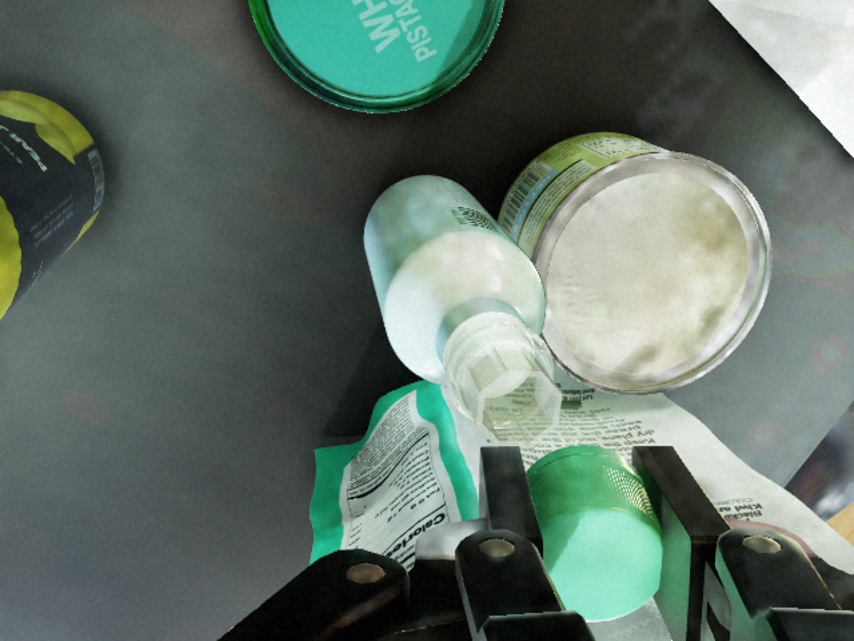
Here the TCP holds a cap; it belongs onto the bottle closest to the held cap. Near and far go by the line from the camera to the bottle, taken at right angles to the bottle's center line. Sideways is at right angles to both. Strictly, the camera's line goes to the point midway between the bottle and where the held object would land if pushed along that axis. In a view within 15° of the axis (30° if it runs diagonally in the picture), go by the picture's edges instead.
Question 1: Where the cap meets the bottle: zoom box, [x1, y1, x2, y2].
[410, 320, 730, 640]
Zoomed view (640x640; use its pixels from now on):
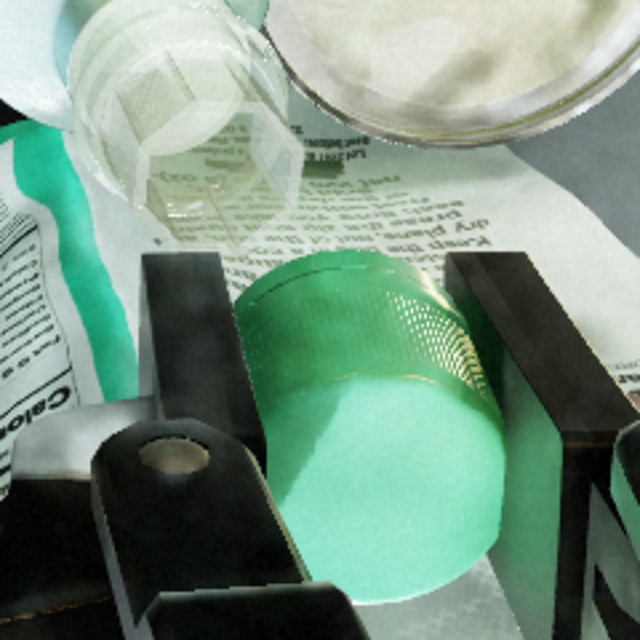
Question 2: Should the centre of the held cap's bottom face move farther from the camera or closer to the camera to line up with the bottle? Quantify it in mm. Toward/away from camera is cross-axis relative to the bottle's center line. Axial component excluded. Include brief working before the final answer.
Leading end at (339, 362), bottle at (218, 179)
Gap along the axis ≈ 32.8 mm
Pushed straight on, it lands at (252, 207)
Its miss has a component of 40.6 px farther from the camera
Scale that way ≈ 7.91 px/mm
Offset = 40.6 / 7.91 = 5.1 mm
Answer: 5.1 mm closer
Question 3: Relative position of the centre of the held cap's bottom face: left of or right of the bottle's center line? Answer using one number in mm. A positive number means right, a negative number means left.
1.8
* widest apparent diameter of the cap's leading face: 261 px
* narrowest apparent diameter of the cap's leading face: 220 px
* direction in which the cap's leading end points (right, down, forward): [0.01, -0.37, 0.93]
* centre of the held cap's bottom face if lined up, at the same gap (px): (300, 330)
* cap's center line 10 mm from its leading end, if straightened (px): (372, 421)
